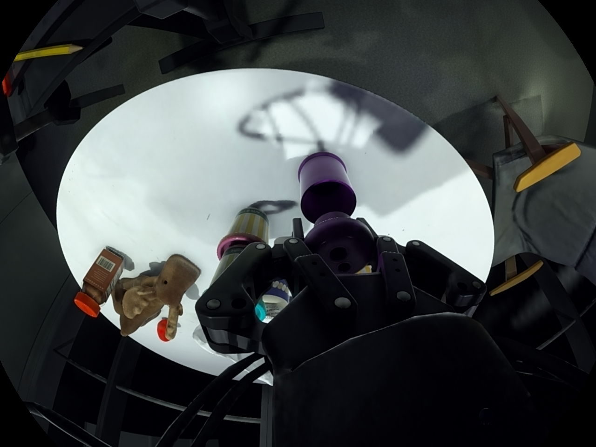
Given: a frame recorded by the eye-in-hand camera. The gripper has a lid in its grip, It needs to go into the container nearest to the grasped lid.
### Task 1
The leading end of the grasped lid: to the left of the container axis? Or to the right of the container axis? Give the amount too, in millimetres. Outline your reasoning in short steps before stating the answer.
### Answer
Leading end at (333, 228), container at (328, 204)
Gap along the axis ≈ 20.3 mm
Pushed straight in, it lands at (330, 211)
Its miss has a component of 0.0 px to the right
Scale that way ≈ 1.31 px/mm
Offset = 0.0 / 1.31 = 0.0 mm
Answer: 0.0 mm
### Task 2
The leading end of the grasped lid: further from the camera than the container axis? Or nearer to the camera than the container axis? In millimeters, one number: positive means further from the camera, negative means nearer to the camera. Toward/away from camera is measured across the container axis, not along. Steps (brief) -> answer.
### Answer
Leading end at (333, 228), container at (328, 204)
Gap along the axis ≈ 20.3 mm
Pushed straight in, it lands at (330, 211)
Its miss has a component of 7.3 px further from the camera
Scale that way ≈ 1.08 px/mm
Offset = 7.3 / 1.08 = 6.8 mm
Answer: +6.8
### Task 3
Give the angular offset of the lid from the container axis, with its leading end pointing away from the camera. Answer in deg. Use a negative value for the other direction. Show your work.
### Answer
Leading end at (333, 228)
30 mm back along its center line: (341, 259)
If it were straight, that would be at (339, 260)
The difference has a component of 0.3 px nearer to the camera
At about 1.1 px/mm, that's 0.3 / 1.1 = 0.3 mm
Its tail end leans asin(0.3 / 30) = 1° that way, so its leading end points further from the camera
Answer: +1
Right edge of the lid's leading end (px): (353, 224)
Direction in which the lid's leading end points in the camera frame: [-0.03, -0.60, 0.80]
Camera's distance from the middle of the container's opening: 17.0 cm
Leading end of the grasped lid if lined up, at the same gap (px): (332, 221)
